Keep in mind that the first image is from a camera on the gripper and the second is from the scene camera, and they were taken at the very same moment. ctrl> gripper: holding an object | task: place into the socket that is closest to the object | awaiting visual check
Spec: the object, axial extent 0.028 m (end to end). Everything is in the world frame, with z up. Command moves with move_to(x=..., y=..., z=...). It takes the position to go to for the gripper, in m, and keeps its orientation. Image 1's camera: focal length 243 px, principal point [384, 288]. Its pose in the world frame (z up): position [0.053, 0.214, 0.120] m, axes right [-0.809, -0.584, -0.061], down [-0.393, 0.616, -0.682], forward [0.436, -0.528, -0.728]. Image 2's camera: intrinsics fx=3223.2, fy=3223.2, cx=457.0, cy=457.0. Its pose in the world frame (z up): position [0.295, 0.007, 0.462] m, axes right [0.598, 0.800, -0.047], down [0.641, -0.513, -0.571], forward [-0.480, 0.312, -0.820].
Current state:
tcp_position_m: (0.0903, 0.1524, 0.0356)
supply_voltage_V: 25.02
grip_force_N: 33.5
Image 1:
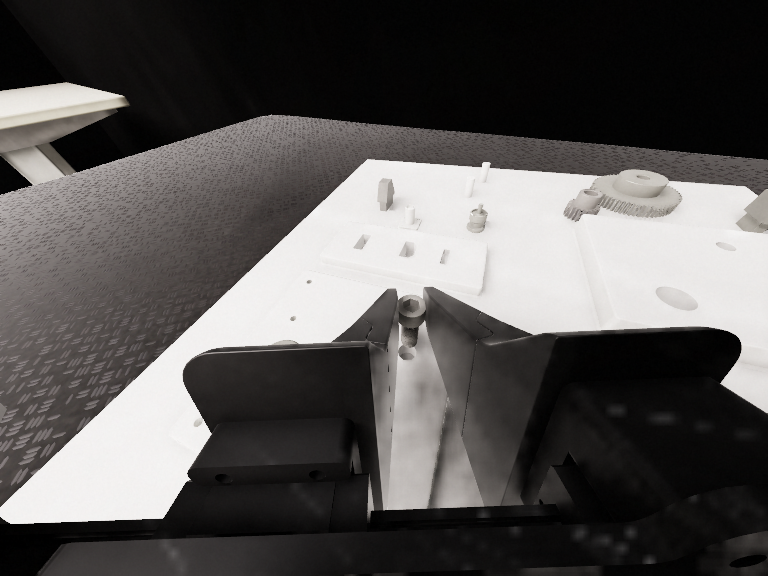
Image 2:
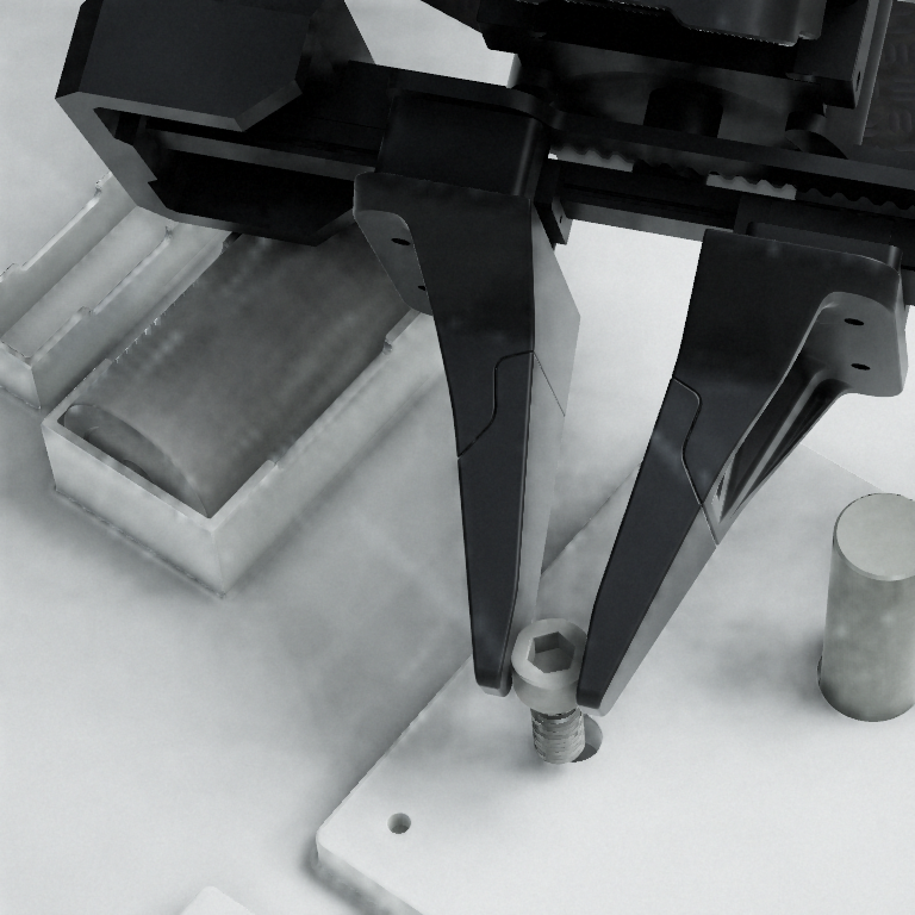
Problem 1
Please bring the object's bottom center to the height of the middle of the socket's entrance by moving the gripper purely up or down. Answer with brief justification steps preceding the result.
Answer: Now at (0.0903, 0.1524, 0.0356)
Move by (0.0000, 0.0000, -0.0041)
x: 0.0903 + 0.0000 = 0.0903
y: 0.1524 + 0.0000 = 0.1524
z: 0.0356 - 0.0041 = 0.0315
So: move_to(x=0.0903, y=0.1524, z=0.0315)
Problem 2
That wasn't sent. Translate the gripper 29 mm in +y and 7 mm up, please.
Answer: move_to(x=0.0903, y=0.1814, z=0.0426)
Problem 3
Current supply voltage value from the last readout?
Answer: 25.02 V
